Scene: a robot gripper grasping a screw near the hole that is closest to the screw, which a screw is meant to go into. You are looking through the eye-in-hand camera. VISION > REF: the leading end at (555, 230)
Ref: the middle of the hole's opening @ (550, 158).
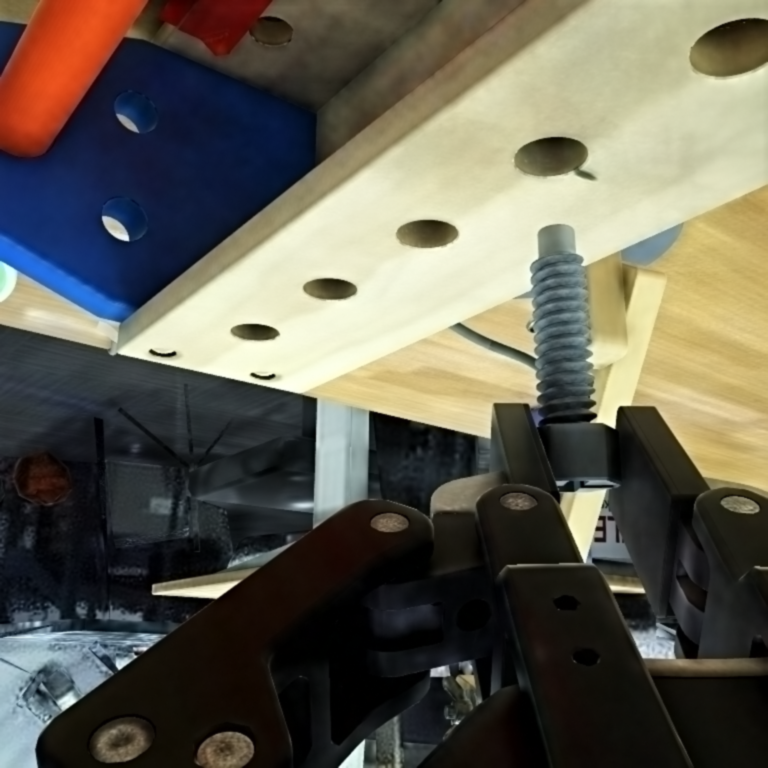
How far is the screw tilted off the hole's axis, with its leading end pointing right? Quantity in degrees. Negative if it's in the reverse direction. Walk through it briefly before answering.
Leading end at (555, 230)
50 mm back along its center line: (571, 480)
If it were straight, that would be at (570, 476)
The difference has a component of 1.1 px right
At about 5.55 px/mm, that's 1.1 / 5.55 = 0.2 mm
Its rear end leans asin(0.2 / 50) = 0° that way
=> 0
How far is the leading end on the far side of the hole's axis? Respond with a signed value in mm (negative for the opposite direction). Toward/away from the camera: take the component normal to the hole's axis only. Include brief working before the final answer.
Leading end at (555, 230), hole at (550, 158)
Gap along the axis ≈ 12.8 mm
Pushed straight in, it lands at (552, 174)
Its miss has a component of 15.8 px away from the camera
Scale that way ≈ 2.66 px/mm
Offset = 15.8 / 2.66 = 5.9 mm
=> +5.9
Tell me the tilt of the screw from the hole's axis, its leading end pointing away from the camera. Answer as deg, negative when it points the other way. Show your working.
Leading end at (555, 230)
50 mm back along its center line: (571, 480)
If it were straight, that would be at (570, 476)
The difference has a component of 4.0 px away from the camera
At about 1.14 px/mm, that's 4.0 / 1.14 = 3.5 mm
Its rear end leans asin(3.5 / 50) = 4° that way, so its leading end points toward the camera
=> -4
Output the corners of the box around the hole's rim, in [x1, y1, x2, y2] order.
[514, 137, 588, 177]
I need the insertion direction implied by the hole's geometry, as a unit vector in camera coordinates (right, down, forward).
[0.01, -0.95, 0.31]
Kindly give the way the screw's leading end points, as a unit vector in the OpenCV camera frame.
[-0.01, -0.97, 0.25]
